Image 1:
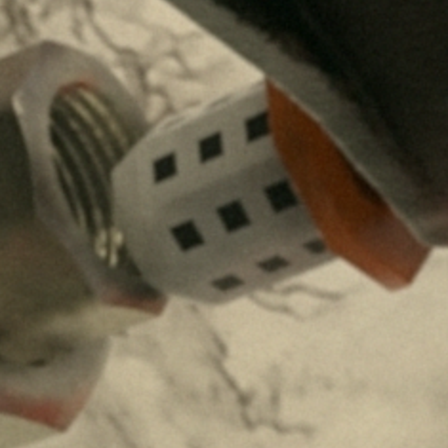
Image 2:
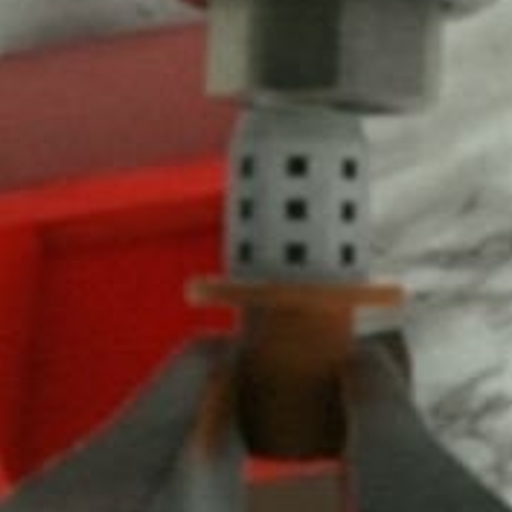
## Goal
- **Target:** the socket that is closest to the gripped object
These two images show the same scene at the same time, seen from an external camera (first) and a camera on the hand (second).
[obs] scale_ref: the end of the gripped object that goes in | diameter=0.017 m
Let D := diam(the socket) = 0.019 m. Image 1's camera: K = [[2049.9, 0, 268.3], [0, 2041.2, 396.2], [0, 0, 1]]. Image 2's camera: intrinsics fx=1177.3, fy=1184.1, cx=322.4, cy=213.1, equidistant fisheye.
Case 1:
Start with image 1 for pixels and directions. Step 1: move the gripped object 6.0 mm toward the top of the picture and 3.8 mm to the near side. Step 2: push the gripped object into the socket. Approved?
Not yet. Tilt the gripped object's back end 3° toward the bottom of the picture, pivoting on its leading end. Then make that move, and guide it straight in.
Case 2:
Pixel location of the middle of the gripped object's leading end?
[156, 228]
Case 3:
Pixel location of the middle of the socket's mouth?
[112, 176]
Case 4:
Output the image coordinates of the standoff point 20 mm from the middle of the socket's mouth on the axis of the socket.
[300, 103]
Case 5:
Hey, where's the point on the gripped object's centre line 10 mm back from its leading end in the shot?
[244, 191]
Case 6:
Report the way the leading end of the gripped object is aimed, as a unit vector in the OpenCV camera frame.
[-0.83, 0.31, 0.46]
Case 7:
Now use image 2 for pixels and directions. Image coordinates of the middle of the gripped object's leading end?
[301, 115]
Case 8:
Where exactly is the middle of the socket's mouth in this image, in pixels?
[324, 108]
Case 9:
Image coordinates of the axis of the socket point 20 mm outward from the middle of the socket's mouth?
[317, 279]
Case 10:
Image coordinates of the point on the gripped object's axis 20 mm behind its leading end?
[297, 278]
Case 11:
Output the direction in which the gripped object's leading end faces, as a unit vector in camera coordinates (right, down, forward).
[0.02, -1.00, 0.05]
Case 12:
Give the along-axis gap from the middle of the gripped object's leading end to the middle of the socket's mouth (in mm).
0.4 mm
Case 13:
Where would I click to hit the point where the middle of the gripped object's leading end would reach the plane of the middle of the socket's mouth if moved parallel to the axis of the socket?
[301, 111]
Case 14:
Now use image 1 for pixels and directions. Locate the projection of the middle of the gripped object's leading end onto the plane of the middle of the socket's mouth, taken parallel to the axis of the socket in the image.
[152, 230]
